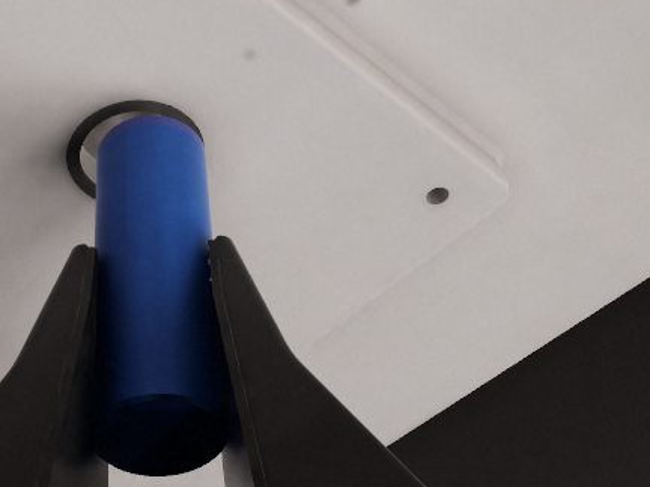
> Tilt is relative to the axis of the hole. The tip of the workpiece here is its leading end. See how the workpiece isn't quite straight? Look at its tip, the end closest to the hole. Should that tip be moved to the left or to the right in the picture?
Left

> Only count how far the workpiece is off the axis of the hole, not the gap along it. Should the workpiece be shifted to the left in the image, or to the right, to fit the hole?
It should be shifted to the left.

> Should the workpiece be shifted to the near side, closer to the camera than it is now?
No
